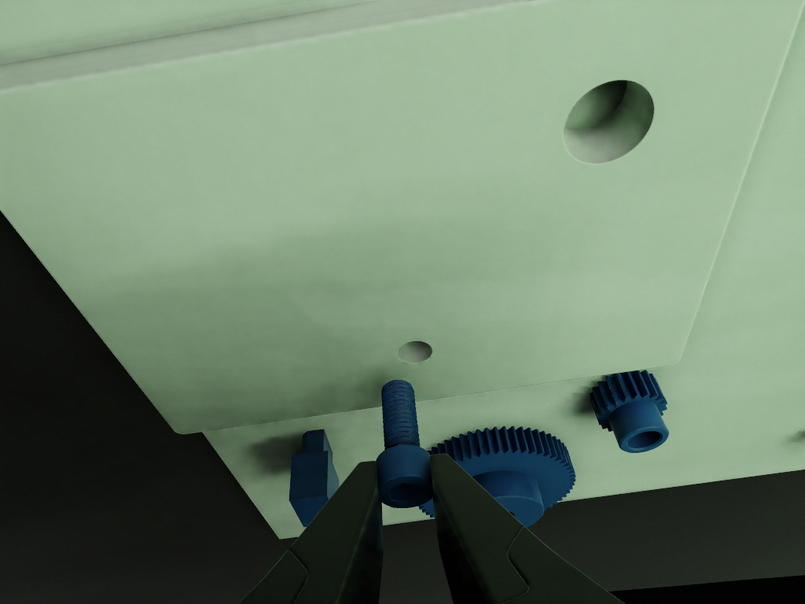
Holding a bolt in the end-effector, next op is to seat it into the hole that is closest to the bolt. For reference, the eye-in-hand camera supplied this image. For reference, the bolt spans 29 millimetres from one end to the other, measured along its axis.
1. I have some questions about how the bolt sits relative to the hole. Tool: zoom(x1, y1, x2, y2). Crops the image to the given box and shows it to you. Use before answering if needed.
zoom(290, 260, 530, 500)
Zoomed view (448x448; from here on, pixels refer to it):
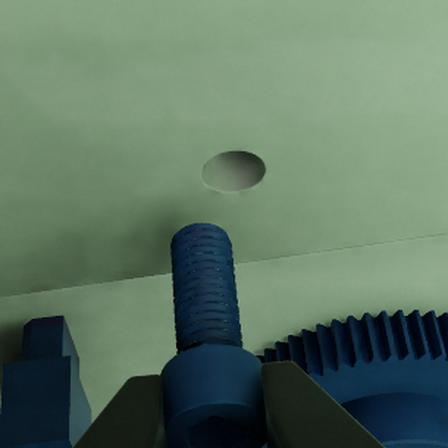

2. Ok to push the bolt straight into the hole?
No. Tilt the bolt's tail end 5 deg away from the viewer, pivoting on its leading end. Shift the bolt 5 mm to the right. Then slide it straight in.

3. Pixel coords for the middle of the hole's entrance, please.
(233, 172)

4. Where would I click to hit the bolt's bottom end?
(200, 243)

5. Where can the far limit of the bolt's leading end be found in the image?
(203, 262)

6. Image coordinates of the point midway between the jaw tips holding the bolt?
(222, 390)

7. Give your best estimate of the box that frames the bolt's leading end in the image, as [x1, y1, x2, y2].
[170, 222, 231, 263]

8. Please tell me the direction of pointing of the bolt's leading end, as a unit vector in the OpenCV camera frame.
[-0.08, -0.64, 0.76]

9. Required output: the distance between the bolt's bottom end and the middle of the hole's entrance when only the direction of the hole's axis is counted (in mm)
12 mm

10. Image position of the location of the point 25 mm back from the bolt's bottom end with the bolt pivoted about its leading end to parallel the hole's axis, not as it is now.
(215, 416)

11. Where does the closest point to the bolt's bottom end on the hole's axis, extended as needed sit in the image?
(241, 240)

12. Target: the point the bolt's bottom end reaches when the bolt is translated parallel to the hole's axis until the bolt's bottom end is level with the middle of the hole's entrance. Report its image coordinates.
(195, 175)

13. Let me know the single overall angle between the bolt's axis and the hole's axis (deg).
5 deg
